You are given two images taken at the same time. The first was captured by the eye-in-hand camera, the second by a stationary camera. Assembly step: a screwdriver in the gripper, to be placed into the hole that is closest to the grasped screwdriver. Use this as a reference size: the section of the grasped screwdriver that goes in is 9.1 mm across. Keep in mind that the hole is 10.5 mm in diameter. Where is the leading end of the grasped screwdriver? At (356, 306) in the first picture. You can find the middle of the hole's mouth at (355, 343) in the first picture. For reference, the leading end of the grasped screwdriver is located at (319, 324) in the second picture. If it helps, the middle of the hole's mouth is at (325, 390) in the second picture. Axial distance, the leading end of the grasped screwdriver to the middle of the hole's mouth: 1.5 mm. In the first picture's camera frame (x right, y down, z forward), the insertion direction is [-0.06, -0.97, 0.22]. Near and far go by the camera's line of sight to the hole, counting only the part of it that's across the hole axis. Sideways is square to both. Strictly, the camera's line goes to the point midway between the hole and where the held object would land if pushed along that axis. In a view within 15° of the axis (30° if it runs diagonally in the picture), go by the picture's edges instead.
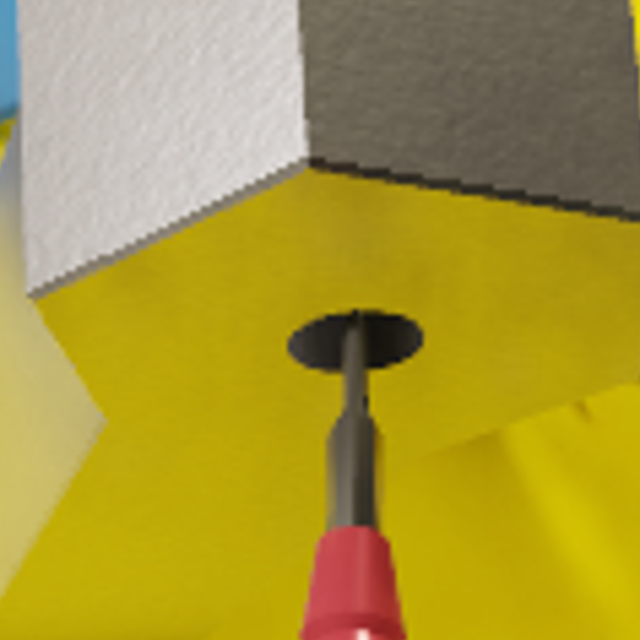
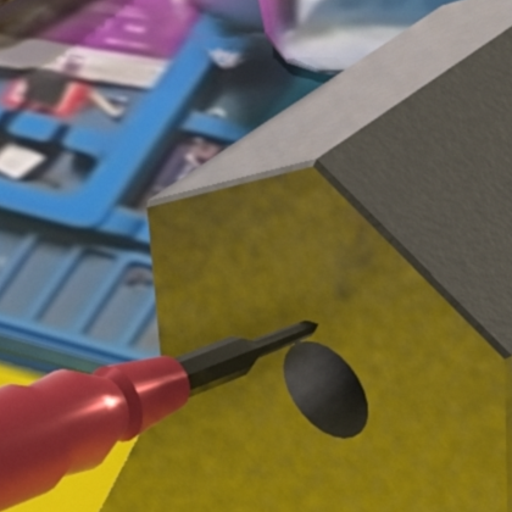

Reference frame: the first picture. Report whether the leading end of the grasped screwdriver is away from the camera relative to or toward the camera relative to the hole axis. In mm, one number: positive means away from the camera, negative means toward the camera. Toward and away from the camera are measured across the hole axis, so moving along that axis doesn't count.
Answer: -9.0
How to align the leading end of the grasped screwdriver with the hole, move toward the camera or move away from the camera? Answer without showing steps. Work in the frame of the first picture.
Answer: Away
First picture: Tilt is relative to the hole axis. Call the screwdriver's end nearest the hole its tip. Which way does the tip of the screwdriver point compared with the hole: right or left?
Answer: Right
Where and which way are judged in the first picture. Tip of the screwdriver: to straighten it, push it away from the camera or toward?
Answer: Toward
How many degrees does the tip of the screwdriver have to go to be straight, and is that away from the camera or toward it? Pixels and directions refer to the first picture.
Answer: 12°, toward the camera
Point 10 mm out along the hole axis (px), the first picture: (364, 466)
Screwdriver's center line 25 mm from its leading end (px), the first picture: (353, 611)
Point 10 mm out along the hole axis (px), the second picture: (257, 440)
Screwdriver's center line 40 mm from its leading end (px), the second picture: (7, 446)
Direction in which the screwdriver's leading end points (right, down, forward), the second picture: [0.68, -0.31, 0.67]
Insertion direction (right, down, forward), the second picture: [0.65, -0.50, 0.58]
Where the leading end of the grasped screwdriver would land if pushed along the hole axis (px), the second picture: (329, 316)
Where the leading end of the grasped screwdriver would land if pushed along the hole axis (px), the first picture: (355, 286)
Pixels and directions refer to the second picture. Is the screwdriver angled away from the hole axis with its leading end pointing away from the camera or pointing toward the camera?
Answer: Away
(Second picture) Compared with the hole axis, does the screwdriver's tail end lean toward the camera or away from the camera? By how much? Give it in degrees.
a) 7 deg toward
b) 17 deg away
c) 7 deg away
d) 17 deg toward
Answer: a
